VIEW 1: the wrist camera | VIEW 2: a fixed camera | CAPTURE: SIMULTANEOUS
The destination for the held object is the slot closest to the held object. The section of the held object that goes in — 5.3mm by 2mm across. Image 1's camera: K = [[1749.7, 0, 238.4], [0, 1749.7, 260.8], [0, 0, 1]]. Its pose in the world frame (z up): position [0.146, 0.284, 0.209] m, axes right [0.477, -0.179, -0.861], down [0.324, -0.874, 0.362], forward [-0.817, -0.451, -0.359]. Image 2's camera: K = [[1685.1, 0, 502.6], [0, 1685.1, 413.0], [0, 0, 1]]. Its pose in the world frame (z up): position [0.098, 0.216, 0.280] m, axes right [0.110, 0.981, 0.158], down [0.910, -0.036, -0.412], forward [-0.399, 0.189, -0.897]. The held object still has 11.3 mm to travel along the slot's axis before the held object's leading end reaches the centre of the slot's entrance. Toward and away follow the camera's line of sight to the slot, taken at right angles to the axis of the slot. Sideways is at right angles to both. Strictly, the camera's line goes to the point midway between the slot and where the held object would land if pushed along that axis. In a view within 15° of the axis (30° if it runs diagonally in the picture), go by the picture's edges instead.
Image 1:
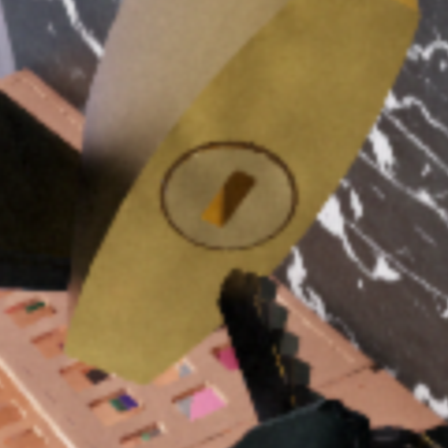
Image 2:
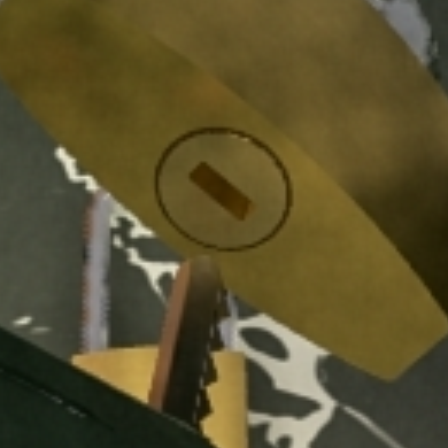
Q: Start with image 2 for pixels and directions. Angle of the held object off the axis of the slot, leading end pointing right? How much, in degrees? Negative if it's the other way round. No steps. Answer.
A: -5
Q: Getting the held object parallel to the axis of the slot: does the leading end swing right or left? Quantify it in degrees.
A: 5° right
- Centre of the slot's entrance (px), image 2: [222, 191]
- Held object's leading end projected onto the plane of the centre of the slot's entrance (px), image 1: [232, 194]
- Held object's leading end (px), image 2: [204, 262]
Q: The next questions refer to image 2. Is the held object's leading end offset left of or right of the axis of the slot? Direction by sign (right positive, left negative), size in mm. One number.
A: +0.5
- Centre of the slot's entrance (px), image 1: [228, 198]
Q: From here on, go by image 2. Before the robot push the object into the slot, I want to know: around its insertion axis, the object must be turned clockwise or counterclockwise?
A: Counterclockwise
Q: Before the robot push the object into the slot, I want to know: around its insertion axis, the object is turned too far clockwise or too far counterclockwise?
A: Too far clockwise
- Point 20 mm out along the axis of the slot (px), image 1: [233, 355]
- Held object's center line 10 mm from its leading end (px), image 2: [186, 350]
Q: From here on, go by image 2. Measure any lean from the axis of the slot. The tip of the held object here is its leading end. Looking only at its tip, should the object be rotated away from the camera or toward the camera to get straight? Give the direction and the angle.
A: Away from the camera, 11°
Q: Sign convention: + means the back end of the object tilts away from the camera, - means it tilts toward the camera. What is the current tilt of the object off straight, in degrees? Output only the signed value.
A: +11
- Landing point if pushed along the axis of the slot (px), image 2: [227, 196]
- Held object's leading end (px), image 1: [234, 278]
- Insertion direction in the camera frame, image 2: [0.03, -0.58, 0.82]
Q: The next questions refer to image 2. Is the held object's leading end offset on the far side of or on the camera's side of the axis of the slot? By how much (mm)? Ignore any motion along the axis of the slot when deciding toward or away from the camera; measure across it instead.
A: 0.2 mm to the far side
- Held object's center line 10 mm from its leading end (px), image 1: [263, 353]
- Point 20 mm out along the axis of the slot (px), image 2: [178, 314]
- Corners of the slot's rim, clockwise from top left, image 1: [234, 167], [258, 178], [223, 229], [199, 218]
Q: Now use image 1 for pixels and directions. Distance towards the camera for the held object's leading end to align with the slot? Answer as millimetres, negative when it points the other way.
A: -0.5
